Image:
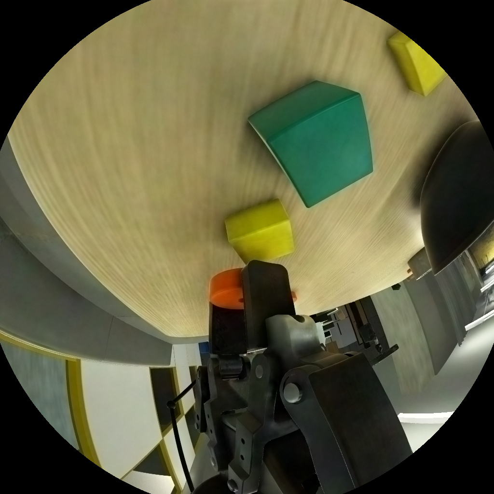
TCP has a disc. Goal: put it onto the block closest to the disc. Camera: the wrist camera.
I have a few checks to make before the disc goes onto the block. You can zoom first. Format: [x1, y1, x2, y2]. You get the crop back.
[130, 190, 310, 370]
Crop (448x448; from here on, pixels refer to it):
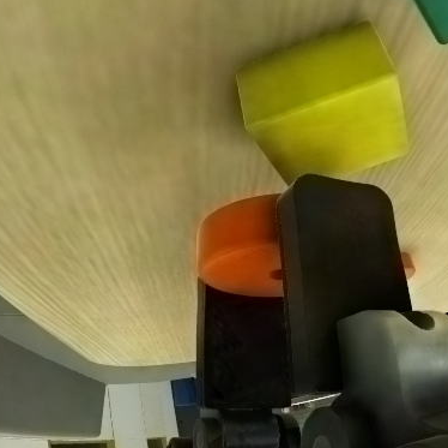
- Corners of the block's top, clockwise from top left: [243, 129], [398, 73], [411, 154], [292, 195]
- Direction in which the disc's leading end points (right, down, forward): [-0.07, -0.82, 0.57]
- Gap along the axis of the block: 0.0116 m
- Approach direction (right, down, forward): [-0.21, -0.80, 0.56]
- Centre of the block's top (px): [338, 143]
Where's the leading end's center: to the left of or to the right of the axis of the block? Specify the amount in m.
0.0167 m left
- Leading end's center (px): [281, 230]
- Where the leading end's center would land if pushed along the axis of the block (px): [271, 185]
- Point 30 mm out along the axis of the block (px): [379, 275]
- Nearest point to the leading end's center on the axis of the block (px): [353, 190]
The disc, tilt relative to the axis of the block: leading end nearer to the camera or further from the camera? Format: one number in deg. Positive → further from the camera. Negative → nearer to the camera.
1.4
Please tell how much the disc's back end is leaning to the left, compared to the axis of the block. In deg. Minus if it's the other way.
7.5
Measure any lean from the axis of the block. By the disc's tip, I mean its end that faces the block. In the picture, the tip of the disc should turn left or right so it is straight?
left
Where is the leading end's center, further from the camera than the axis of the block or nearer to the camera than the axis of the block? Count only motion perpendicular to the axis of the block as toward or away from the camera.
Further
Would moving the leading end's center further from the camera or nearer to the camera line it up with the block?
Nearer
